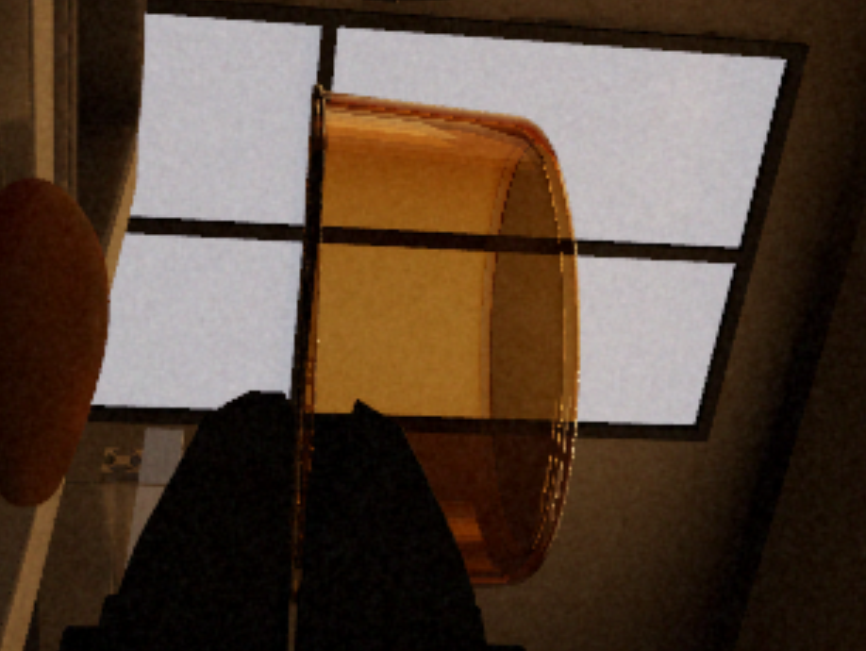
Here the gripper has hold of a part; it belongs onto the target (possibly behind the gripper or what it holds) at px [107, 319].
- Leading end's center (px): [301, 336]
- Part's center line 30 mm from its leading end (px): [477, 343]
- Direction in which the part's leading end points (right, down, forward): [-1.00, -0.04, -0.04]
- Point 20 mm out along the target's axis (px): [226, 324]
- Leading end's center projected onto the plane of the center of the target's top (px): [104, 328]
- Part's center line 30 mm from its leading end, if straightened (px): [475, 343]
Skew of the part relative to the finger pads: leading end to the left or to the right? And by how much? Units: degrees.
Left, 90°
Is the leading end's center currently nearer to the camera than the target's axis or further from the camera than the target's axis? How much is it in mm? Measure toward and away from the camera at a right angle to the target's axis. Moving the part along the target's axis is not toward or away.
Hard to tell from this view: somewhere between 6.0 mm nearer and 15.0 mm further. A closer look or another angle would help.
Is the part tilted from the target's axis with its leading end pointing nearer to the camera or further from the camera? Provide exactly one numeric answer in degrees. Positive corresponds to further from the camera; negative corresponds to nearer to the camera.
4
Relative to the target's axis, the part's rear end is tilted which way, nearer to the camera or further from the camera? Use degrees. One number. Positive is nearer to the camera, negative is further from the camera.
4
